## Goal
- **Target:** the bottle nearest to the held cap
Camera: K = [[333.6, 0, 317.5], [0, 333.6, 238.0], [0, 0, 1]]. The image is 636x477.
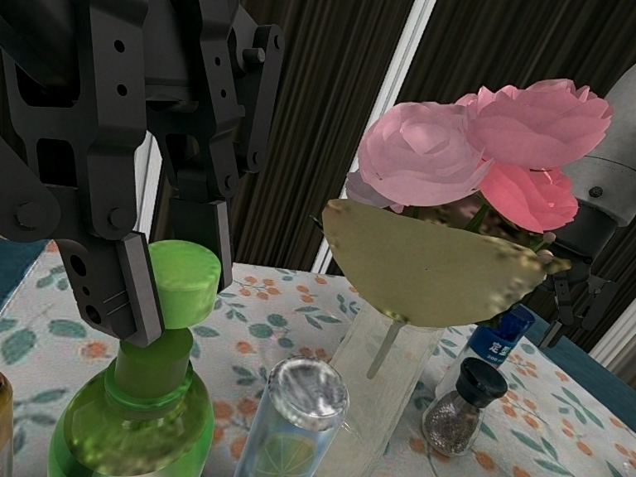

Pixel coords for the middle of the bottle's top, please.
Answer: (158, 339)

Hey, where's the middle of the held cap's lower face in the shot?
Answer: (173, 300)

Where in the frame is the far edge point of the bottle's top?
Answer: (163, 317)

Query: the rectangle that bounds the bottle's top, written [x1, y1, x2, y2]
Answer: [119, 316, 193, 365]

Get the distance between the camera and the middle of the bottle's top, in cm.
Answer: 14.9 cm

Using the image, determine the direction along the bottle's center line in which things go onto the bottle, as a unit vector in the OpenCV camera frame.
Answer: [-0.33, 0.87, 0.37]

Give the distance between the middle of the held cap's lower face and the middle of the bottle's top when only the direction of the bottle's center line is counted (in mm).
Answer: 19 mm

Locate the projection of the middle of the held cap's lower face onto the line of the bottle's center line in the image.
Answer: (166, 299)

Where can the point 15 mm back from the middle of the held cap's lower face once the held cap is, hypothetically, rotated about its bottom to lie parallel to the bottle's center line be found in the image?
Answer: (180, 266)

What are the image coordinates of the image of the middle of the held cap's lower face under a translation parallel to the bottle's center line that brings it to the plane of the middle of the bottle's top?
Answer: (165, 339)

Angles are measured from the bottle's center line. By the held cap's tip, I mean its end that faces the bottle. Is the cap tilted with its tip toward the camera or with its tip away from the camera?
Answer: It's tilted 5° with its tip away from the camera.

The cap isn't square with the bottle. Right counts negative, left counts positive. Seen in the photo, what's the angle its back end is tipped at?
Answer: 3°

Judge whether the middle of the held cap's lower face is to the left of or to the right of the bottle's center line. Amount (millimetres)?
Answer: Right, 3 mm

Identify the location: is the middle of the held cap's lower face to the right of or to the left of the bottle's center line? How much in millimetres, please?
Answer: Right, 3 mm

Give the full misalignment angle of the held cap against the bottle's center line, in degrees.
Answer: 6°
